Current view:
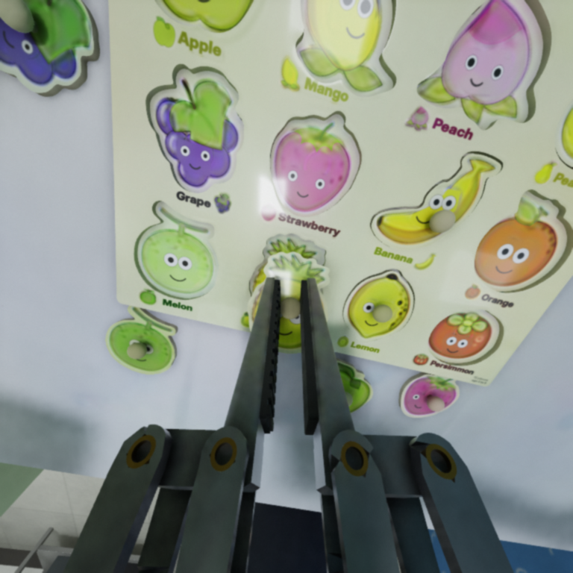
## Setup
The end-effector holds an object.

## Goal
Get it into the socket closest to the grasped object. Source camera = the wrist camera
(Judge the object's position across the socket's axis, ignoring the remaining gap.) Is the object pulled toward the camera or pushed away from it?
pushed
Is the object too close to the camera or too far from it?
Too far
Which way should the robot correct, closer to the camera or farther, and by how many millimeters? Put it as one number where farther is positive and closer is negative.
-9.1 mm
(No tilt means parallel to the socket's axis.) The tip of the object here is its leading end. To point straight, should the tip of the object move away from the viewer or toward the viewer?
toward
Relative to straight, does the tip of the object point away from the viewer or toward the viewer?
away
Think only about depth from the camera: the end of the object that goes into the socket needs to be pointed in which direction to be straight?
Toward the camera
